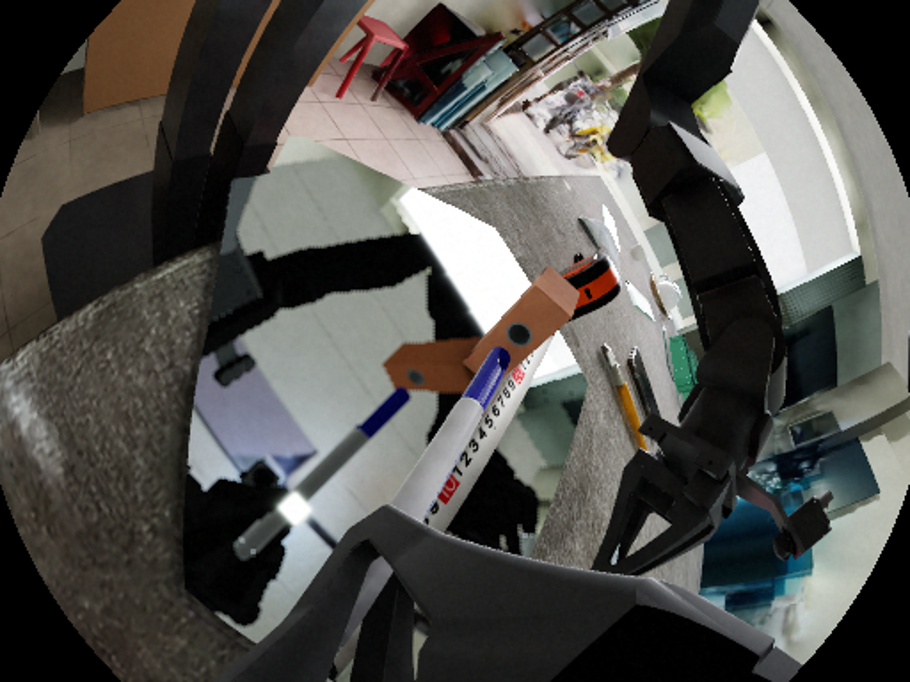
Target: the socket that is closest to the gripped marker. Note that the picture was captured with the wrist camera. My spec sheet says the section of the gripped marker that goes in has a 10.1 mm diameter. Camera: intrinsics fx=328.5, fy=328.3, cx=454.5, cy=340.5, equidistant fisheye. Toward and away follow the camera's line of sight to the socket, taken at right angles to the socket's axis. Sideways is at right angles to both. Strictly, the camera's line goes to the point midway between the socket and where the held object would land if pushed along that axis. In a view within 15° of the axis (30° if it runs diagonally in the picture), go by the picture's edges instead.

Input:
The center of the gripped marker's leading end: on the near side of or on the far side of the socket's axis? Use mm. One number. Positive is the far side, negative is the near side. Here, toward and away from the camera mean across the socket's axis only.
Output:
3
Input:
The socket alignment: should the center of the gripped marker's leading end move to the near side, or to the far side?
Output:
near side
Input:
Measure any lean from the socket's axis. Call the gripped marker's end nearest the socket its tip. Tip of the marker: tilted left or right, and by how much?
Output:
Left by 2°
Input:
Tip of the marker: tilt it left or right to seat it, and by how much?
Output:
Right by 2°
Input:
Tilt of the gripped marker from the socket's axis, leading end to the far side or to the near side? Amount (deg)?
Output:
far side, 6 degrees
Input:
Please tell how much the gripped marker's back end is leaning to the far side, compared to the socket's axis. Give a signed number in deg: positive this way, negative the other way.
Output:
-6
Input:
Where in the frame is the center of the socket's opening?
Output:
(519, 334)
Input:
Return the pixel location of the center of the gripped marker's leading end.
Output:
(500, 356)
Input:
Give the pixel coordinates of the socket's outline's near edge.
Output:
(523, 326)
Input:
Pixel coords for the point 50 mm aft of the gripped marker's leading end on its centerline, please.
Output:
(458, 428)
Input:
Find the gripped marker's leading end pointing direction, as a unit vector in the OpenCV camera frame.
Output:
[0.39, -0.45, 0.80]
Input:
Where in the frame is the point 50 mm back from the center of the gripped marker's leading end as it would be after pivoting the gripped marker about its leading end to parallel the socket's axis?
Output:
(449, 434)
